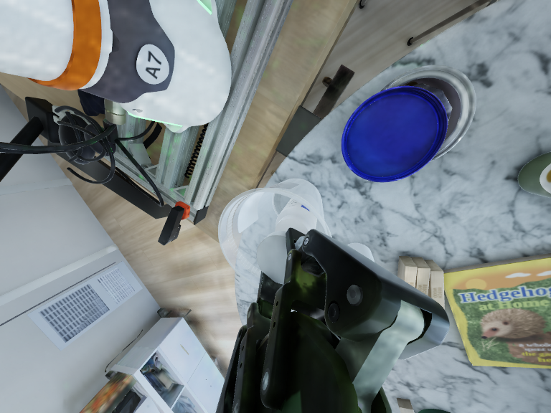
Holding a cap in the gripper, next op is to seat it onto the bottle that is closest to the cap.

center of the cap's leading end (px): (283, 254)
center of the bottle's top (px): (291, 234)
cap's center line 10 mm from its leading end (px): (280, 258)
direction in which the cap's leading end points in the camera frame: [0.36, -0.17, 0.92]
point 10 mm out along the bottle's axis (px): (289, 239)
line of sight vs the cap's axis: 32°
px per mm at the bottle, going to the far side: 0.7
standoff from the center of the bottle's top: 36.9 mm
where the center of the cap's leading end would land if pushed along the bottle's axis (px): (291, 235)
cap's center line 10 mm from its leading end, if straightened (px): (281, 260)
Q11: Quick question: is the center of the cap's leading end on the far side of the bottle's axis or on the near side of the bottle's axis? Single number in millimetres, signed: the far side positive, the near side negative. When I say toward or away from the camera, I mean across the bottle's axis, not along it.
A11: +0.6
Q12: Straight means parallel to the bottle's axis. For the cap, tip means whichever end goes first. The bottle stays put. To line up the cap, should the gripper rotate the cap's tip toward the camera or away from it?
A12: Rotate the tip 8° toward the camera.
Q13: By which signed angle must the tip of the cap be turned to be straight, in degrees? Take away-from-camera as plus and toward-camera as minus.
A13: -8°
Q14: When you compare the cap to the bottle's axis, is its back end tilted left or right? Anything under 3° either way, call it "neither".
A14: left
